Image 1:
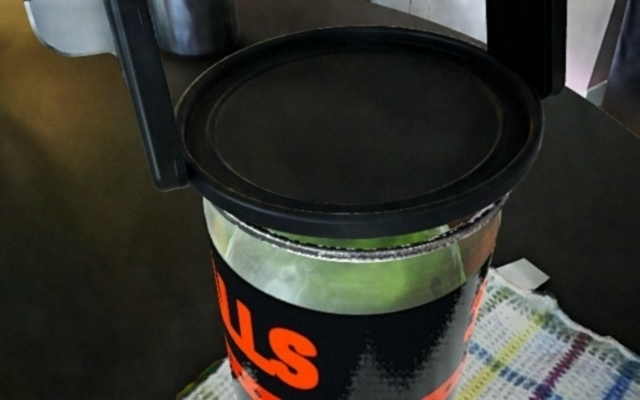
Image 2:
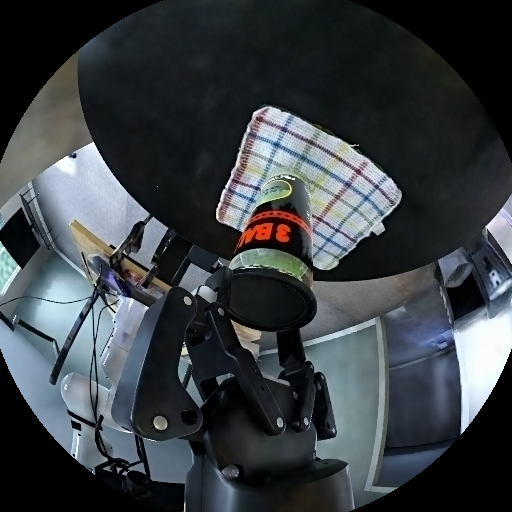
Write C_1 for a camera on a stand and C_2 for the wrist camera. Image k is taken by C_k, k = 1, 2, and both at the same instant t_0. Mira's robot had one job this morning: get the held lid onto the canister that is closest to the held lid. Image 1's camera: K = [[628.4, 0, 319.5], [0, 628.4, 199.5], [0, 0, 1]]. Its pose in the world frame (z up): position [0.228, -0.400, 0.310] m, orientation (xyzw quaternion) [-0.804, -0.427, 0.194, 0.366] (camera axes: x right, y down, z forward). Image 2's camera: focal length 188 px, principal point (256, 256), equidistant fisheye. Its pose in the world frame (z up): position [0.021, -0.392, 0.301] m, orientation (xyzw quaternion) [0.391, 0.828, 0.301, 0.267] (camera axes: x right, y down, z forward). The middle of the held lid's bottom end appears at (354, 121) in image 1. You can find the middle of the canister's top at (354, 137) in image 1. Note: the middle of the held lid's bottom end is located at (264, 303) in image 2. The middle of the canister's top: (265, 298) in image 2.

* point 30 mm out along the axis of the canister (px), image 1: (359, 16)
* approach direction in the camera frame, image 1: [0.00, 0.75, 0.66]
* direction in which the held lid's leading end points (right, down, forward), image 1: [0.06, 0.77, 0.63]
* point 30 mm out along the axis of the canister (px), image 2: (258, 333)
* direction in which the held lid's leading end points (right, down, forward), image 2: [0.20, -0.66, 0.72]
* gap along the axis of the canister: 4.8 mm
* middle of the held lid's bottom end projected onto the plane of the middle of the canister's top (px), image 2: (265, 298)
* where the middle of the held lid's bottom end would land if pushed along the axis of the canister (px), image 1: (353, 138)

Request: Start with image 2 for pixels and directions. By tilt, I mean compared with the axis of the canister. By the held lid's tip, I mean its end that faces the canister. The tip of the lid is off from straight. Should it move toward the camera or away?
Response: toward

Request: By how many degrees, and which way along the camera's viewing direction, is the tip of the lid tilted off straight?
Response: 4° away from the camera

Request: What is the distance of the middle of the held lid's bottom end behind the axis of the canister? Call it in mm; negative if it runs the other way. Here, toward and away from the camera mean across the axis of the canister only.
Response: -0.1

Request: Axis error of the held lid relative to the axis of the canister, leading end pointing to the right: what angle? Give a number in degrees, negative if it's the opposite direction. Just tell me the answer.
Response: 0
